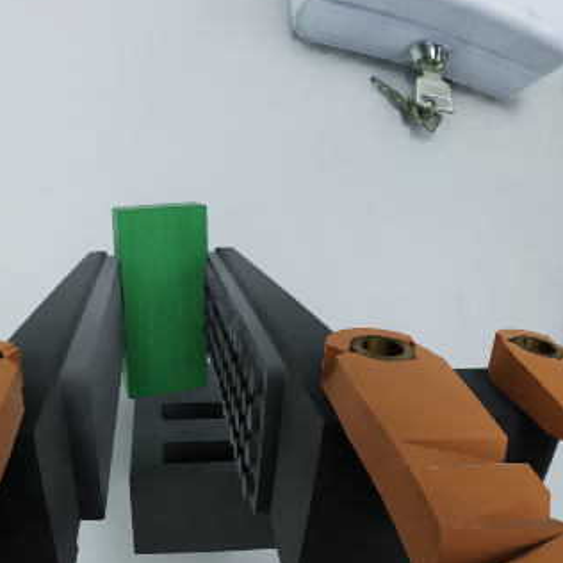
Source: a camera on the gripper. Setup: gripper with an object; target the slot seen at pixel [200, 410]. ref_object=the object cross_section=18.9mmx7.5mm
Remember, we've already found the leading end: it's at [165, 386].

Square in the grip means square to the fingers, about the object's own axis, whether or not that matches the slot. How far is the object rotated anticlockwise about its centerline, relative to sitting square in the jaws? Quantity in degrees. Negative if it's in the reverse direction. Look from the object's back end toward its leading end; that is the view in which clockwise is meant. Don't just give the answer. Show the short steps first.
Across its leading end, its midline runs from [126, 393] to [202, 381]
Square in the fingers, that would run from [125, 388] to [204, 385]
So it's rolled about 14° anticlockwise
So: 14
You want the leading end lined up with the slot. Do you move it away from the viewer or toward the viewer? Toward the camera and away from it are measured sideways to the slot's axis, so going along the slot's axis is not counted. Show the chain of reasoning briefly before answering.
Leading end at [165, 386], slot at [200, 410]
Gap along the axis ≈ 8.9 mm
Pushed straight in, it lands at [165, 418]
Its miss has a component of 8.4 px toward the viewer
Scale that way ≈ 2.1 px/mm
Offset = 8.4 / 2.1 = 4.0 mm
So: Away
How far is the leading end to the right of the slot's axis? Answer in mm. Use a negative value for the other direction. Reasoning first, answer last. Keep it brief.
Leading end at [165, 386], slot at [200, 410]
Gap along the axis ≈ 8.9 mm
Pushed straight in, it lands at [165, 418]
Its miss has a component of 34.7 px to the left
Scale that way ≈ 4.01 px/mm
Offset = 34.7 / 4.01 = 8.7 mm
So: -8.7
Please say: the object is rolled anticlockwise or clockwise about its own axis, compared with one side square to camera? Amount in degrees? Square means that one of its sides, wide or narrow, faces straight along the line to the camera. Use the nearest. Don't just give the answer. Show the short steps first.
Across its leading end, its midline runs from [126, 393] to [202, 381]
Square to the camera, that would run from [125, 388] to [204, 385]
So it's rolled about 15° anticlockwise
So: Anticlockwise, 15°
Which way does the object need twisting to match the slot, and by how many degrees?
Clockwise, 15°
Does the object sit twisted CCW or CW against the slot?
It sits twisted 15° CCW.
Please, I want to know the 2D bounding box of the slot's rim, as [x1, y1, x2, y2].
[161, 401, 241, 420]
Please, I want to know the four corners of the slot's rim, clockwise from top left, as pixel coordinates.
[161, 403], [236, 401], [241, 417], [161, 420]
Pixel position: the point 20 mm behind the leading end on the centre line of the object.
[162, 306]
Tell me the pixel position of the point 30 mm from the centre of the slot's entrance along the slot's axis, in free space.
[201, 296]
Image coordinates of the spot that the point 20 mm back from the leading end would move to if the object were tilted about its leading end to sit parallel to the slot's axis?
[163, 307]
